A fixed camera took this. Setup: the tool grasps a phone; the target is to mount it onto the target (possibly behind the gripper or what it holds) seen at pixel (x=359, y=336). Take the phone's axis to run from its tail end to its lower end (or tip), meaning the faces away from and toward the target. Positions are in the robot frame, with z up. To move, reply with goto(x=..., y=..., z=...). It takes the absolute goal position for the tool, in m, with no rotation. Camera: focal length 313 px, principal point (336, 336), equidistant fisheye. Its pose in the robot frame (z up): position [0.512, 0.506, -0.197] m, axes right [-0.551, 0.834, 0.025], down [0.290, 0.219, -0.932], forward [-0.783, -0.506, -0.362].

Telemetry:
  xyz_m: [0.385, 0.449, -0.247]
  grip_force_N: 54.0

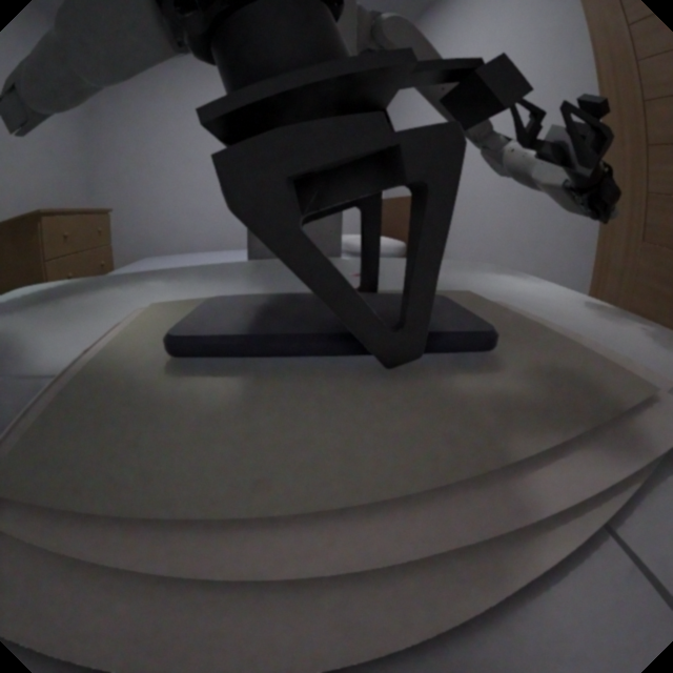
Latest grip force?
54.0 N
